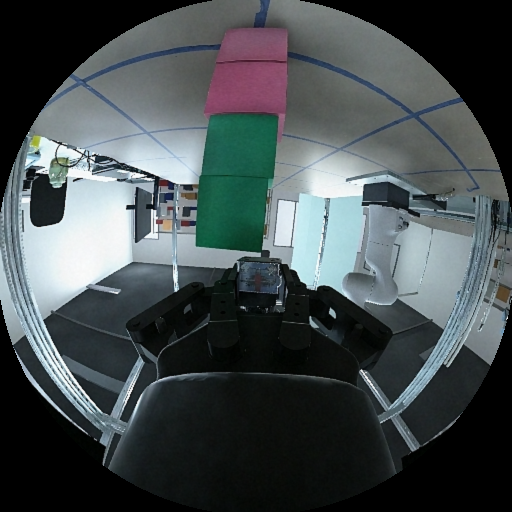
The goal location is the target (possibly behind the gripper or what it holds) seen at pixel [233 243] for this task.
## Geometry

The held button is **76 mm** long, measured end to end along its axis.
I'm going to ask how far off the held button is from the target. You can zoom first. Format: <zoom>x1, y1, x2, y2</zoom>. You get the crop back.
<zoom>150, 180, 360, 390</zoom>
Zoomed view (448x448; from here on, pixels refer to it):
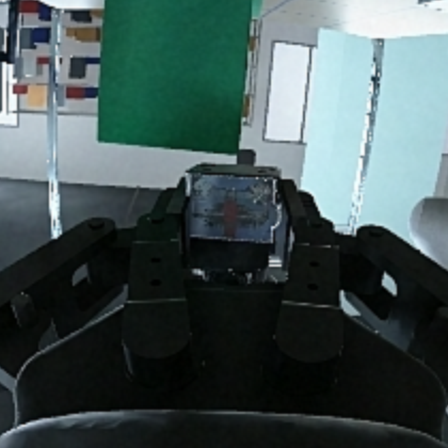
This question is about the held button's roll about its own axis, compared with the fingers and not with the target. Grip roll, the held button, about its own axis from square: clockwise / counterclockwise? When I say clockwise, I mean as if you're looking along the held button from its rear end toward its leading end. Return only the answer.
Counterclockwise
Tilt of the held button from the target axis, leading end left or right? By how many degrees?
3° left
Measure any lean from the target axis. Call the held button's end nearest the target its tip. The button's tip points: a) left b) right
a
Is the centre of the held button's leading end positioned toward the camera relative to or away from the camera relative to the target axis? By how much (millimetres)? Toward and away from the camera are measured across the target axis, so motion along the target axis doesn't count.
Unclear from this view: probably between 13 mm toward and 5 mm away. A closer look or another angle would help.
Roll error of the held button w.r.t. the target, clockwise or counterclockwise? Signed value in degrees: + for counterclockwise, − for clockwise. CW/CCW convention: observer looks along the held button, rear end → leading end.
6
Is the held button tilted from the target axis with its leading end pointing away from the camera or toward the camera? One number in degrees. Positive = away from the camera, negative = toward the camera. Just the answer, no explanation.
7
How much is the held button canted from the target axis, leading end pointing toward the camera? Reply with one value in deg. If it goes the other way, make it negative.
-7
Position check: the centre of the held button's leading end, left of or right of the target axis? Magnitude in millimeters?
23 mm right
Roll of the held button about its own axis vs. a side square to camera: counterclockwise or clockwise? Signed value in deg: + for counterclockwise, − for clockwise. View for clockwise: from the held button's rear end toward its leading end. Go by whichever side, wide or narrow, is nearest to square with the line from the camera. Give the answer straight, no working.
7
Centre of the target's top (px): [178, 136]
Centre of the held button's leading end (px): [235, 168]
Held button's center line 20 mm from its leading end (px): [233, 219]
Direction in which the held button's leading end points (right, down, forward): [0.04, -0.99, -0.12]
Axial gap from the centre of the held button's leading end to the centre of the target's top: 11 mm
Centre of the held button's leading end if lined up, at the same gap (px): [176, 163]
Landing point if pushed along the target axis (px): [238, 141]
